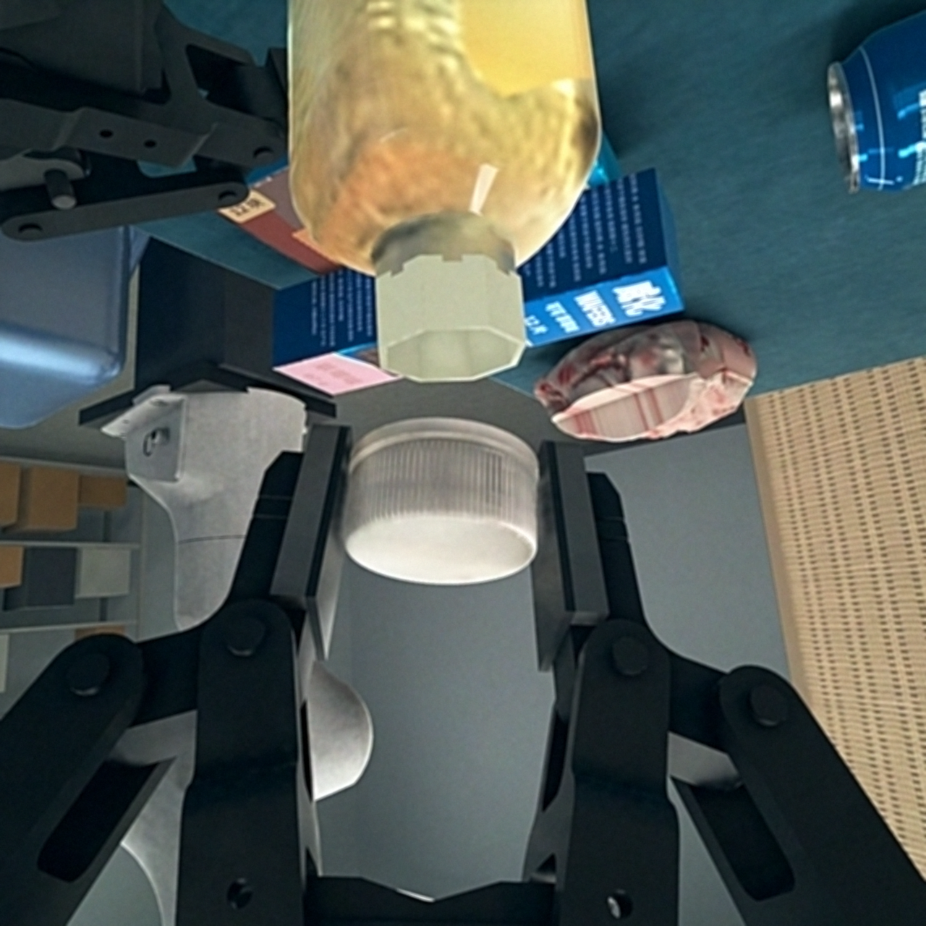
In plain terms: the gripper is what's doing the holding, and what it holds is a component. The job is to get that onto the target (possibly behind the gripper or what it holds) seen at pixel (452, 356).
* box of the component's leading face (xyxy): [349, 416, 538, 508]
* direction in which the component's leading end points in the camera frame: [0.02, -0.87, 0.49]
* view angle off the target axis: 68 deg
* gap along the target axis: 23.1 mm
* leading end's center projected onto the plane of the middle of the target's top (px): [436, 358]

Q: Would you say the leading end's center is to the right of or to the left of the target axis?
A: left

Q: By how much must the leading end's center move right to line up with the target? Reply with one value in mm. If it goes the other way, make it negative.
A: 3.2

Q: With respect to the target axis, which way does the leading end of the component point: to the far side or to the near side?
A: far side

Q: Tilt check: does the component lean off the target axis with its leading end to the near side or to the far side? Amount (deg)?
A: far side, 17 deg

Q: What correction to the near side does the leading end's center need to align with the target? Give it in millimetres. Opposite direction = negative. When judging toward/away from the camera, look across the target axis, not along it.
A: 0.0

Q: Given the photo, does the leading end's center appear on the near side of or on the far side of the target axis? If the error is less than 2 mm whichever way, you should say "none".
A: none

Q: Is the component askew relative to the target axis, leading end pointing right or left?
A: right
